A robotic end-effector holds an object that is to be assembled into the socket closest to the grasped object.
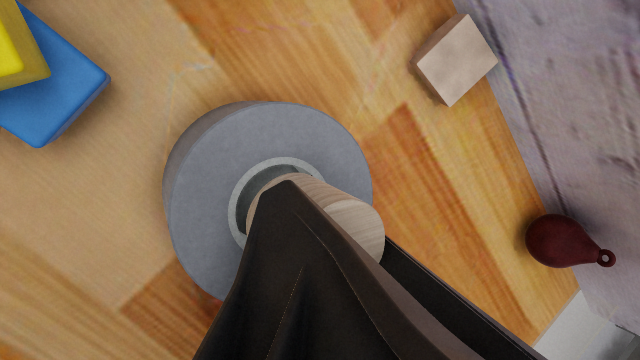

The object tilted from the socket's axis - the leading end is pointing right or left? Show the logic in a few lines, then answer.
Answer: Leading end at (290, 217)
10 mm back along its center line: (305, 229)
If it were straight, that would be at (301, 227)
The difference has a component of 4.4 px right
At about 3.11 px/mm, that's 4.4 / 3.11 = 1.4 mm
Its tail end leans asin(1.4 / 10) = 8° that way, so its leading end points left
Final answer: Left
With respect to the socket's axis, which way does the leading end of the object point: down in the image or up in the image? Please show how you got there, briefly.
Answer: Leading end at (290, 217)
10 mm back along its center line: (305, 229)
If it were straight, that would be at (301, 227)
The difference has a component of 2.8 px down in the image
At about 3.15 px/mm, that's 2.8 / 3.15 = 0.9 mm
Its tail end leans asin(0.9 / 10) = 5° that way, so its leading end points up in the image
Final answer: Up
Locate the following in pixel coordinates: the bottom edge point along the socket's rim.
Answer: (282, 254)
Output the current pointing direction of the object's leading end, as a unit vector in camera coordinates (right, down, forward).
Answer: [-0.53, -0.26, 0.81]
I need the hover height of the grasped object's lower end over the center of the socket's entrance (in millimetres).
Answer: 9.2 mm
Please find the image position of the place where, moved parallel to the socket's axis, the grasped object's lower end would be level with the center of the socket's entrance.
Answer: (280, 210)
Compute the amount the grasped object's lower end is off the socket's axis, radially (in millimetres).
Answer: 0.4 mm
